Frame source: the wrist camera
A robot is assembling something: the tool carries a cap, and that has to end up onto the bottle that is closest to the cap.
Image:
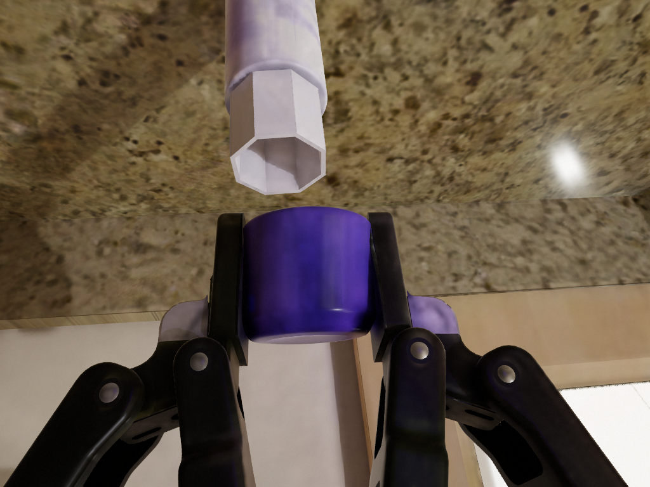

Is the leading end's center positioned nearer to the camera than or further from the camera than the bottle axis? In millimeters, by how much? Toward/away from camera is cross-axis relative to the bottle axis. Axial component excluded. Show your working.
Leading end at (307, 227), bottle at (279, 166)
Gap along the axis ≈ 25.8 mm
Pushed straight on, it lands at (300, 156)
Its miss has a component of 8.9 px nearer to the camera
Scale that way ≈ 2.06 px/mm
Offset = 8.9 / 2.06 = 4.3 mm
So: 4.3 mm nearer

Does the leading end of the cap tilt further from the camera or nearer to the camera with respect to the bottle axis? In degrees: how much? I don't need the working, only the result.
13° nearer

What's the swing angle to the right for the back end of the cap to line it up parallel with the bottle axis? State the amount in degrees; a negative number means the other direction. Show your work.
Leading end at (307, 227)
30 mm back along its center line: (311, 334)
If it were straight, that would be at (316, 327)
The difference has a component of 4.7 px to the left
At about 3.87 px/mm, that's 4.7 / 3.87 = 1.2 mm
Its back end leans asin(1.2 / 30) = 2° that way, so its leading end points to the right
So: 2

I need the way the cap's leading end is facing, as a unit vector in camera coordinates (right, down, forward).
[-0.05, -0.96, 0.28]

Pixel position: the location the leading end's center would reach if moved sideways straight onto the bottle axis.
(284, 236)
